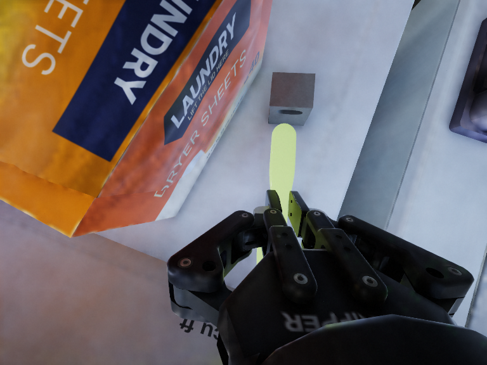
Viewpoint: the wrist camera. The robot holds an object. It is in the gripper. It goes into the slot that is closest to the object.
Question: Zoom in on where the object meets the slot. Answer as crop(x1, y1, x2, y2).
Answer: crop(210, 60, 350, 200)
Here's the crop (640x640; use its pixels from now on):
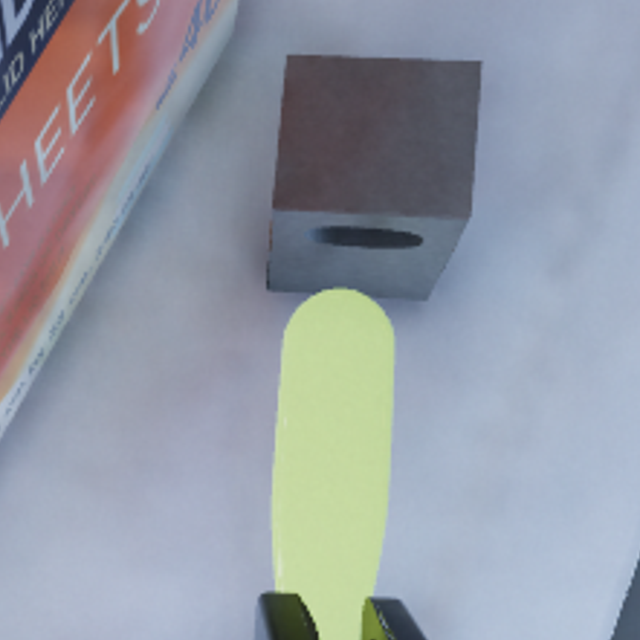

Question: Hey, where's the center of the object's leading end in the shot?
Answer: [342, 289]

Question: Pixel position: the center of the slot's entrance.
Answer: [363, 237]

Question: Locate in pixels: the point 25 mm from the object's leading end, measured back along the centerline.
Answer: [333, 412]

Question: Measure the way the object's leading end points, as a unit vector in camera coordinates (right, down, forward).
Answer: [0.10, -0.99, 0.10]

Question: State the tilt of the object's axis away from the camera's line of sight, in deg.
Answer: 67

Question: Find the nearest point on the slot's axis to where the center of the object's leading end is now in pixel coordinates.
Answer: [359, 286]

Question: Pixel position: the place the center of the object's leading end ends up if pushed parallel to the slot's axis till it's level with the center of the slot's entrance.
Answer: [346, 241]

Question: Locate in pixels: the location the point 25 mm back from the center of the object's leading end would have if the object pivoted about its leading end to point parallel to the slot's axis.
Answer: [332, 413]
